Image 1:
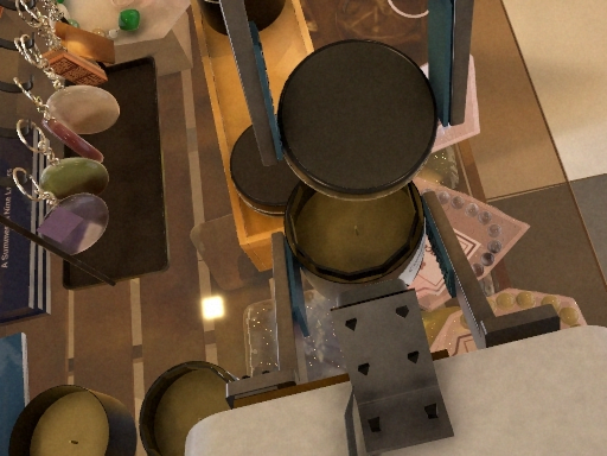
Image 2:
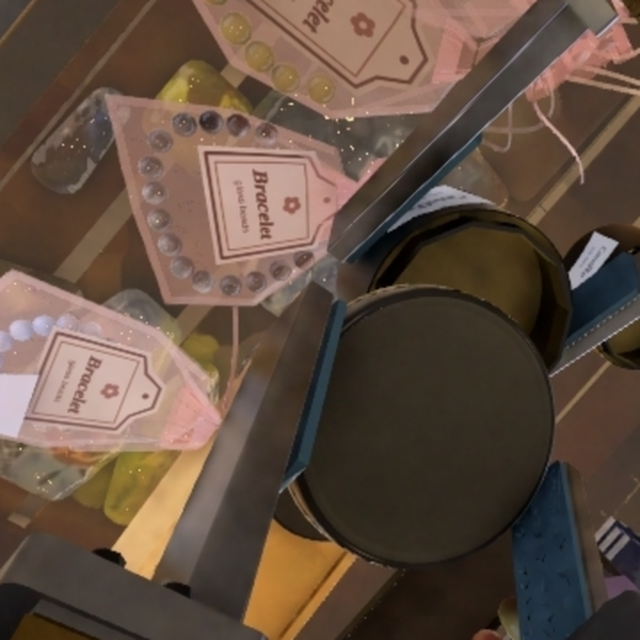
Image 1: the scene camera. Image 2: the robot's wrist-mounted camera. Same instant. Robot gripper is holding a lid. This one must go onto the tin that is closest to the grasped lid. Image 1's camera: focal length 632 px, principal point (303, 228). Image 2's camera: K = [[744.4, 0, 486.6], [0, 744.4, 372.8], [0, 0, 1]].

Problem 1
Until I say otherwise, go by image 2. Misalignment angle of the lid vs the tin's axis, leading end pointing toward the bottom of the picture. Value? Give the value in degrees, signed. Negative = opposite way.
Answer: 16.0
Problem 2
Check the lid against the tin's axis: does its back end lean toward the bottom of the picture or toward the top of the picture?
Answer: up
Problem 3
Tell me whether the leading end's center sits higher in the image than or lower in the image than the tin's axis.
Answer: lower
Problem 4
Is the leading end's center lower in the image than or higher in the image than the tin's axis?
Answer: lower
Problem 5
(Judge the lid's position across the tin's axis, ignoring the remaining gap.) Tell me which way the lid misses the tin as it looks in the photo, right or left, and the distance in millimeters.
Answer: Left, 26.0 millimeters
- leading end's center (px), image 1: (356, 122)
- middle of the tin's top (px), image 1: (351, 212)
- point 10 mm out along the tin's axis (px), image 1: (348, 203)
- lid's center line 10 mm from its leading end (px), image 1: (357, 114)
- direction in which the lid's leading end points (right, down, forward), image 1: [0.02, 0.15, 0.99]
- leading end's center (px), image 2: (419, 424)
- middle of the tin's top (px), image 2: (478, 326)
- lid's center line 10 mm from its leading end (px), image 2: (434, 431)
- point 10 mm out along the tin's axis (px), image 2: (491, 338)
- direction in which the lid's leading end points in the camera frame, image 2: [-0.43, -0.09, 0.90]
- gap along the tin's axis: 3.00 cm
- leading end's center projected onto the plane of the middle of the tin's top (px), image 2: (390, 377)
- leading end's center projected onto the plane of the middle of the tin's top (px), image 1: (362, 157)
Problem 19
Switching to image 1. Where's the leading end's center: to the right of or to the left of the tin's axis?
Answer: right
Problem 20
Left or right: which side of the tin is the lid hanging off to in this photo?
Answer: right
